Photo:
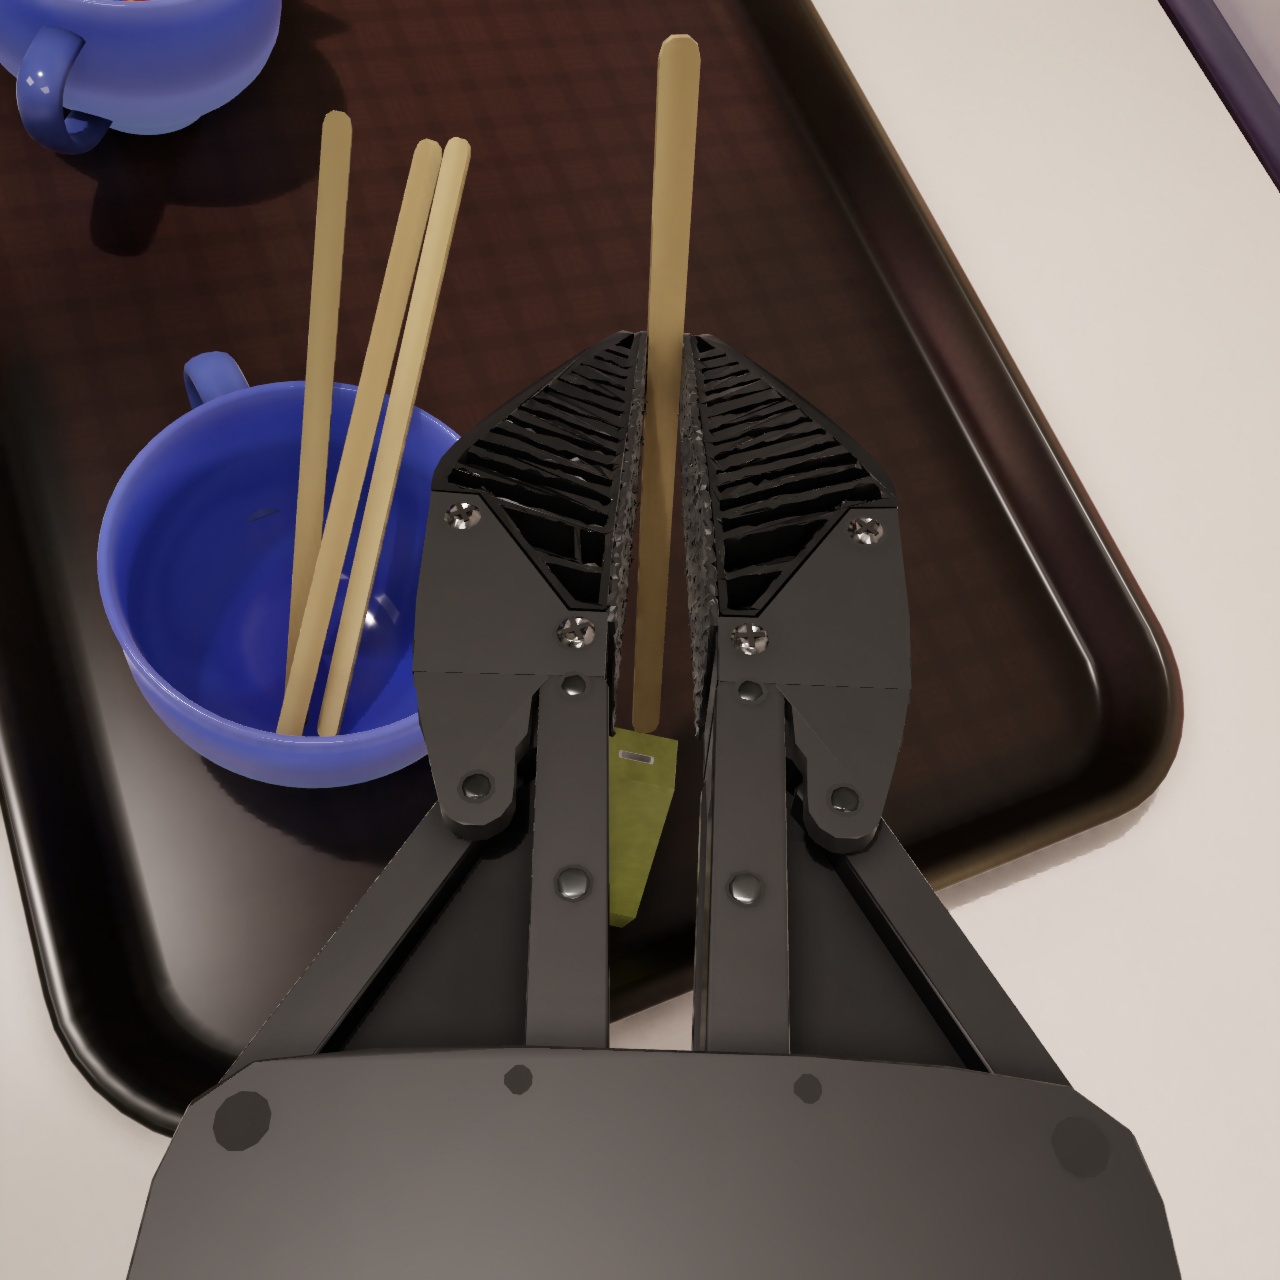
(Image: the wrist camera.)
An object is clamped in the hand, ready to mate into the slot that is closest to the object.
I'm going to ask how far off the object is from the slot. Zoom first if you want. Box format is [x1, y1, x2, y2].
[510, 600, 710, 800]
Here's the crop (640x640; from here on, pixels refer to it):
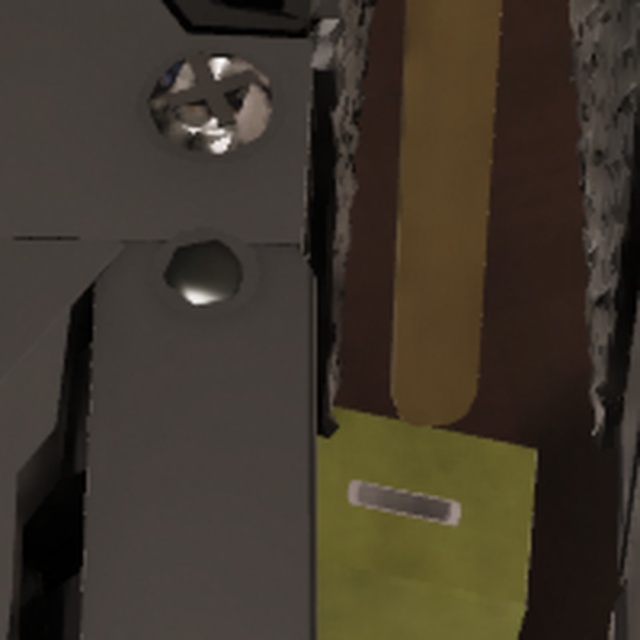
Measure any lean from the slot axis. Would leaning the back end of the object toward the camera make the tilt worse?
Yes
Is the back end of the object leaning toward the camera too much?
Yes
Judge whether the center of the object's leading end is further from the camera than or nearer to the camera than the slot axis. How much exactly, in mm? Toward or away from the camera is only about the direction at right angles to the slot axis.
0 mm
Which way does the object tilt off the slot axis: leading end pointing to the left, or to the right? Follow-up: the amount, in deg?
8° right
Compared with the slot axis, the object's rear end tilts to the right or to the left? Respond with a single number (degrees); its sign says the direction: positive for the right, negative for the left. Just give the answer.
-8
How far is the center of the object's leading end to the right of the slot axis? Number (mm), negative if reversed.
0
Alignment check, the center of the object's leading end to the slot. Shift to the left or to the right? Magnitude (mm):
0 mm
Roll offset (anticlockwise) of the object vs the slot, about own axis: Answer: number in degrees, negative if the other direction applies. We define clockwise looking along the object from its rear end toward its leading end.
14
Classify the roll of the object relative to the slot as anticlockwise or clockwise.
anticlockwise
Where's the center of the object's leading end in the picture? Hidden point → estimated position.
[432, 419]
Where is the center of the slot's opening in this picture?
[404, 502]
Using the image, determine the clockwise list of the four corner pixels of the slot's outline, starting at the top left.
[358, 482], [452, 502], [450, 522], [355, 502]
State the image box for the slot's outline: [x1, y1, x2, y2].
[355, 482, 452, 522]
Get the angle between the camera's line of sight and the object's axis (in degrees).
42
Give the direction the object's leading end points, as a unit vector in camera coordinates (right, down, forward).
[-0.03, 0.73, 0.68]
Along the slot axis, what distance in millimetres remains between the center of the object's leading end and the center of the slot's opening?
8 mm
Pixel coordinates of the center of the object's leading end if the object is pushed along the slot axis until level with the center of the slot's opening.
[408, 506]
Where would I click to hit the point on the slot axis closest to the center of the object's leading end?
[428, 415]
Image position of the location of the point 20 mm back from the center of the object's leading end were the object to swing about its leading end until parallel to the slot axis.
[495, 188]
